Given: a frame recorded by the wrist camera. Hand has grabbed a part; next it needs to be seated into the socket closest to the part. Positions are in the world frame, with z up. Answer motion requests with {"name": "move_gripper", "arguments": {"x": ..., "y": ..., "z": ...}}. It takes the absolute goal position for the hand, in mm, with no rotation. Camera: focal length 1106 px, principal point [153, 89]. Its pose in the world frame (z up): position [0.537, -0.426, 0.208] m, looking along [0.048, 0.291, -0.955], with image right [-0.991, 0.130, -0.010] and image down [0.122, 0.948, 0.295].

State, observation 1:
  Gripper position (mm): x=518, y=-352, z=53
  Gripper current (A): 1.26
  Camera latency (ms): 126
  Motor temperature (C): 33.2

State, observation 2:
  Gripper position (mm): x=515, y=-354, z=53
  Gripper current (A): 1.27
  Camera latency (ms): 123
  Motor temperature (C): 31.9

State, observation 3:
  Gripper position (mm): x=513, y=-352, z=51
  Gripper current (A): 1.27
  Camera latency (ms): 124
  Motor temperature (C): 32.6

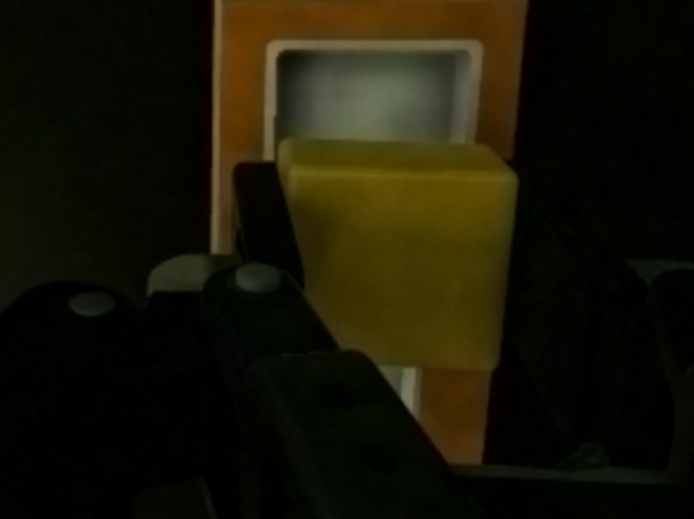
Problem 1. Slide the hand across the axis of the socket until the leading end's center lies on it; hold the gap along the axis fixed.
{"name": "move_gripper", "arguments": {"x": 509, "y": -358, "z": 51}}

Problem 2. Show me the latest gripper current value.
1.27 A

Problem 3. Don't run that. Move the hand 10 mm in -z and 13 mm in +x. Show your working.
Now at x=513, y=-352, z=51
Move by x=13, y=0, z=-10
x: 513 + 13 = 526
y: -352 + 0 = -352
z: 51 - 10 = 41
Answer: {"name": "move_gripper", "arguments": {"x": 526, "y": -352, "z": 41}}

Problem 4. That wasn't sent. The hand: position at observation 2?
x=515, y=-354, z=53
